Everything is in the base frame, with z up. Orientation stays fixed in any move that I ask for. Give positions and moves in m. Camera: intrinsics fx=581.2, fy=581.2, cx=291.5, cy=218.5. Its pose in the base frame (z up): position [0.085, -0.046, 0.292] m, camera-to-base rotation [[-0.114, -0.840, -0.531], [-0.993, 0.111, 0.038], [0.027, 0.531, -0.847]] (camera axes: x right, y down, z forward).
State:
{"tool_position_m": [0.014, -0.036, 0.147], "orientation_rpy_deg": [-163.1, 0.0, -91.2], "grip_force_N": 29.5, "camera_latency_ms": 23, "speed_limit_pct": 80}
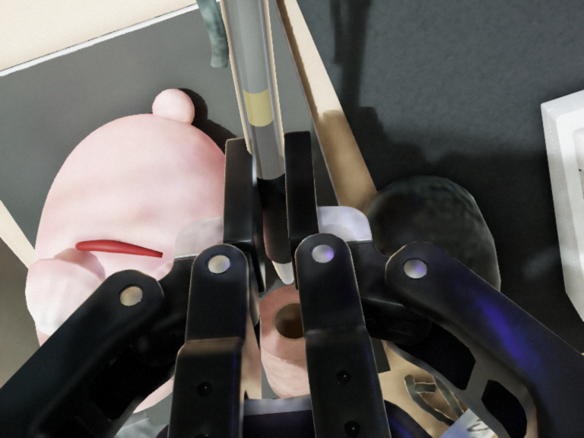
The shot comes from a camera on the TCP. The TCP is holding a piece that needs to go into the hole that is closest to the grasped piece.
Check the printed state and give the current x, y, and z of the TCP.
[0.014, -0.036, 0.147]
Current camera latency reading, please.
23 ms
